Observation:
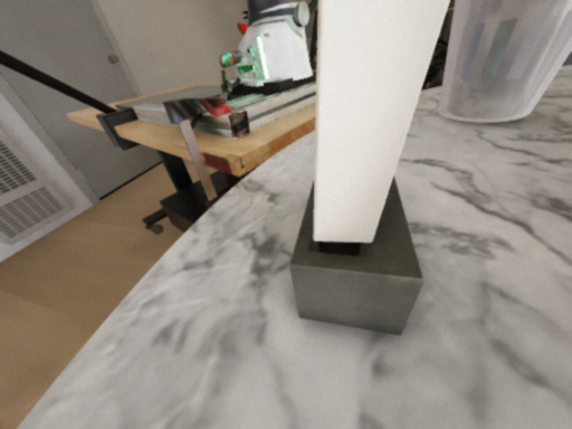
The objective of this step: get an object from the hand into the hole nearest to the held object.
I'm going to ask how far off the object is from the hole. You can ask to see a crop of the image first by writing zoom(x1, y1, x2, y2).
zoom(150, 0, 490, 340)
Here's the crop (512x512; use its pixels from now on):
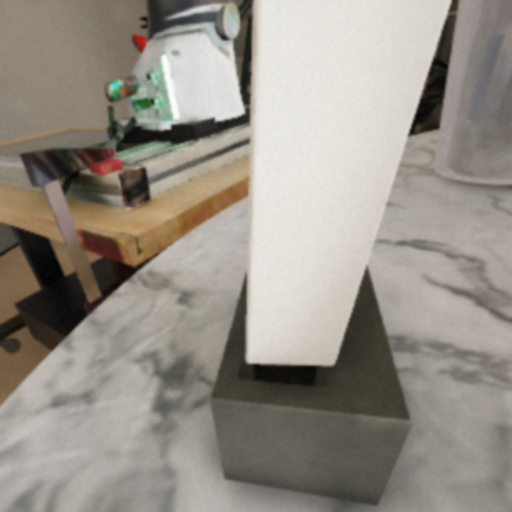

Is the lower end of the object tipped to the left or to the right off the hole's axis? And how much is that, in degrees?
Left, 4 degrees

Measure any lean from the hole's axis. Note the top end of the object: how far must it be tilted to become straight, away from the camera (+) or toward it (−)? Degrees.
6°

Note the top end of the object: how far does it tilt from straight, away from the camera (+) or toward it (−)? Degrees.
-6°

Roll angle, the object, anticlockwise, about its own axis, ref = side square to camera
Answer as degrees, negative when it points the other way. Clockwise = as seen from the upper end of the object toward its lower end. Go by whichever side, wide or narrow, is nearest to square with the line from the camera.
10

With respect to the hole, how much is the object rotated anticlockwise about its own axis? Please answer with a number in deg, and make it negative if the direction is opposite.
7

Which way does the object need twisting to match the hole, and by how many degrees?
Clockwise, 7°

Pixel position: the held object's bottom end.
(285, 326)

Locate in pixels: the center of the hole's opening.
(283, 345)

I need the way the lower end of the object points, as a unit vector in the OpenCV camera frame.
[0.08, 0.71, 0.70]

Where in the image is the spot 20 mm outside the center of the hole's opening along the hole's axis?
(284, 272)

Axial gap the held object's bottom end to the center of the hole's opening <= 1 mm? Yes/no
No

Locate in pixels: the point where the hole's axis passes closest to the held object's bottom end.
(283, 325)

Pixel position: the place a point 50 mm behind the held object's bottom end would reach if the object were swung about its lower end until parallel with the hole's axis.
(292, 45)

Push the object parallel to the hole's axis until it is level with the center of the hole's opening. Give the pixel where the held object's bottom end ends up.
(284, 345)

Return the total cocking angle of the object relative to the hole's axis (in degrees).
7 degrees
